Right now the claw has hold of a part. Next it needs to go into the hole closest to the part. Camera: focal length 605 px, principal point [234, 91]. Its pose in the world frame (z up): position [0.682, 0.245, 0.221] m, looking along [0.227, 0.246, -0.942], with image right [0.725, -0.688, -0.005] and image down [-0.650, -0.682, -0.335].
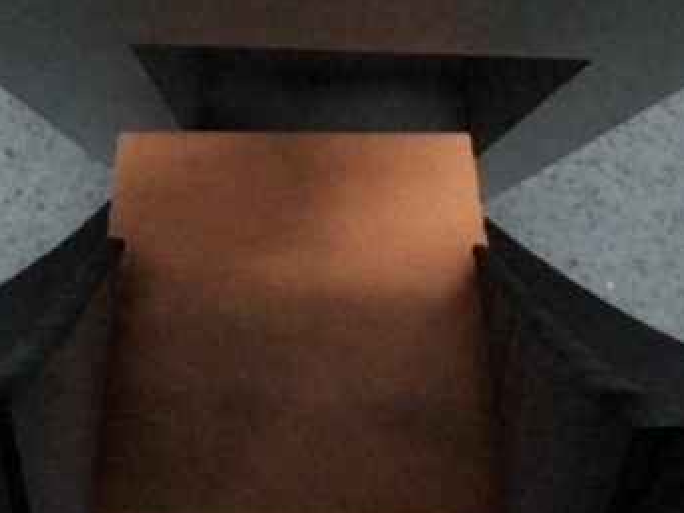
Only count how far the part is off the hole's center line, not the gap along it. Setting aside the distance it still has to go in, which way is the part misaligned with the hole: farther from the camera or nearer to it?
Farther
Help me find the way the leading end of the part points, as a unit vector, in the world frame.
[0.69, 0.71, -0.08]
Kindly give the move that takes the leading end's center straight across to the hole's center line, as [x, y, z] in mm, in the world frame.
[5.3, -5.9, 22.3]
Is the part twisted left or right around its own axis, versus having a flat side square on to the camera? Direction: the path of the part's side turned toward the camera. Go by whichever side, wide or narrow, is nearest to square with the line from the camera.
Right
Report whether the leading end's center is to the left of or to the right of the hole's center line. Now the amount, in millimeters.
10.2 mm left
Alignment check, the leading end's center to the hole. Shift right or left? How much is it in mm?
10.2 mm right
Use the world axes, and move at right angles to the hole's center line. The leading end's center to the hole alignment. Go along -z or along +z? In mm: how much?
22.3 mm +z
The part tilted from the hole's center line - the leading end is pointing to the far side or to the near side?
Far side
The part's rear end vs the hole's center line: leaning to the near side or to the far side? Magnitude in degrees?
4° to the near side
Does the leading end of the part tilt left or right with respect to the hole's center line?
Left
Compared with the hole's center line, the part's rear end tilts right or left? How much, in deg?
4° right
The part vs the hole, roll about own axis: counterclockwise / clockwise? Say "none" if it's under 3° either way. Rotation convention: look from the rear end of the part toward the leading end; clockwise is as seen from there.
Clockwise
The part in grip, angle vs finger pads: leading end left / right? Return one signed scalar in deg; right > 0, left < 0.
-1
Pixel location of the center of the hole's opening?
[336, 117]
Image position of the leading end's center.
[284, 177]
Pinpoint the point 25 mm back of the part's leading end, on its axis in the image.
[286, 296]
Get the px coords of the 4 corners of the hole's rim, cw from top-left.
[127, 42], [594, 59], [469, 164], [194, 149]
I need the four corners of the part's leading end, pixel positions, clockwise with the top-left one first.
[116, 129], [472, 130], [396, 210], [161, 208]
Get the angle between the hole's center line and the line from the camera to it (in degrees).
72
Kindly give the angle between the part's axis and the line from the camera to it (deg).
74
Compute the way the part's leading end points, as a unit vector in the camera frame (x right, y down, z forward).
[0.01, -0.91, 0.41]
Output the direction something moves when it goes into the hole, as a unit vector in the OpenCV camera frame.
[0.08, -0.94, 0.33]
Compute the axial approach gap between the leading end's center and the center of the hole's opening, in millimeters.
7.8
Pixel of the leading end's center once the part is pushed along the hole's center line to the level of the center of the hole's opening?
[286, 143]
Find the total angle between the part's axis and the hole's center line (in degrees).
6
